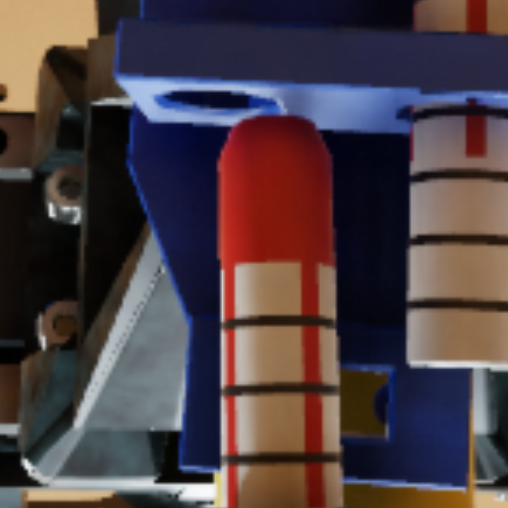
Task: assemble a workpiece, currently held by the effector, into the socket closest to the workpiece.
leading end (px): (274, 124)
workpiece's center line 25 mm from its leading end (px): (281, 440)
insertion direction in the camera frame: [0.05, -0.98, 0.18]
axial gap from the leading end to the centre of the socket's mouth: 1.9 mm
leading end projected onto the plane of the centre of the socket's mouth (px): (275, 101)

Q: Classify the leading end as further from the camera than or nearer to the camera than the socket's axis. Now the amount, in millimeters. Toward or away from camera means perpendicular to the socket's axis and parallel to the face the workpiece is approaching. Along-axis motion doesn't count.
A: nearer, 2.0 mm

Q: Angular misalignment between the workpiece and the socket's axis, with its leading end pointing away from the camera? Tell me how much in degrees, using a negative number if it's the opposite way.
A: +5

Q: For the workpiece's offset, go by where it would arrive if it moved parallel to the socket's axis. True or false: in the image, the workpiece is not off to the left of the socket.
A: True

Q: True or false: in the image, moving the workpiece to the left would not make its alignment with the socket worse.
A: True

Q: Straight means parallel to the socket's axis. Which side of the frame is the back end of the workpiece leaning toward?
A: Right

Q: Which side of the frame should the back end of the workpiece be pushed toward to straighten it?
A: Left
